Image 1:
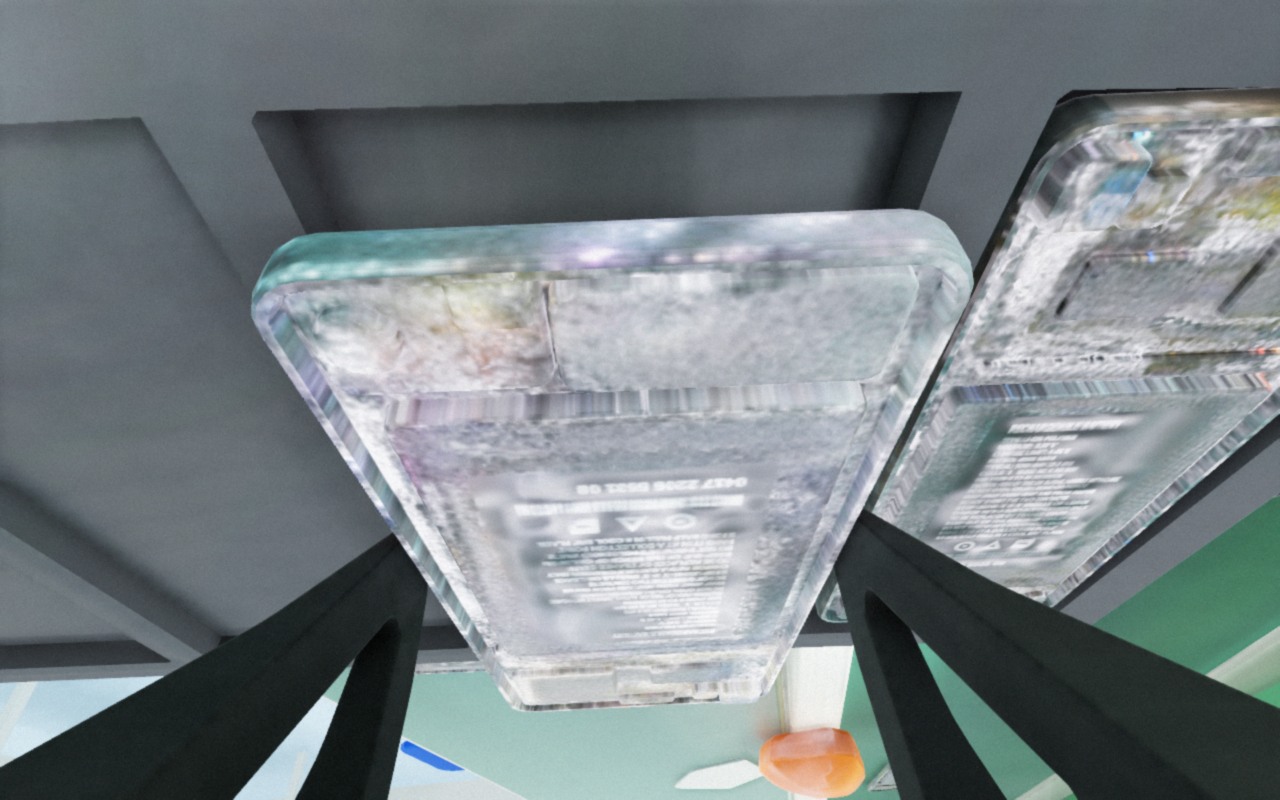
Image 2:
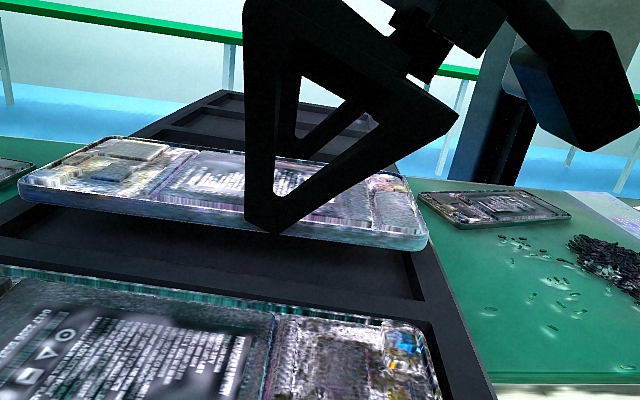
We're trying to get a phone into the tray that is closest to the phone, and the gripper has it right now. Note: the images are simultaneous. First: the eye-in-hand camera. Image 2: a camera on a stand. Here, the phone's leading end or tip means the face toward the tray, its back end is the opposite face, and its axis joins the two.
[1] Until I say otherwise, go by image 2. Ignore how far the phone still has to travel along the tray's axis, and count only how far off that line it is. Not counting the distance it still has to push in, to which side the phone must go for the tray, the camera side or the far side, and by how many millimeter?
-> To the far side, 1 mm.
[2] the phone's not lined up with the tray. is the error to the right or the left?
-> to the right
